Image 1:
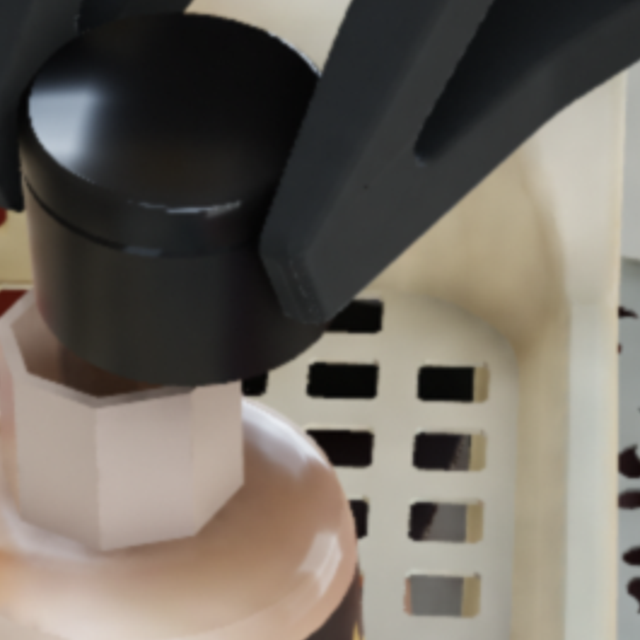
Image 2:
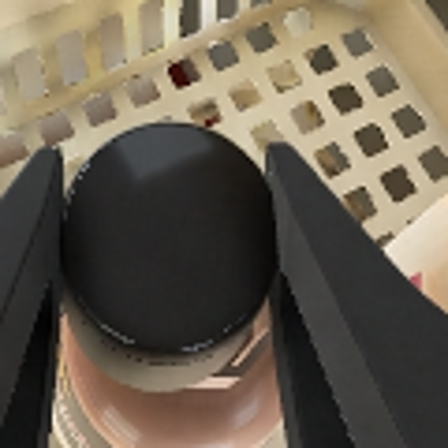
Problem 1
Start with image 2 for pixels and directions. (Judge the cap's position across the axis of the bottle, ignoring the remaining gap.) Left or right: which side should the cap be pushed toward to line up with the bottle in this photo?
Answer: right
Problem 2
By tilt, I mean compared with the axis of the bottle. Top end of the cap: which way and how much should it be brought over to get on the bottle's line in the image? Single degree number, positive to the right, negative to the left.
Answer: 4°
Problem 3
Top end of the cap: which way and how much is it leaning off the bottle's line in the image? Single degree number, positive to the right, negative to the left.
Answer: -4°
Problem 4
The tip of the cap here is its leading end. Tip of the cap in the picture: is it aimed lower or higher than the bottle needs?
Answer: lower
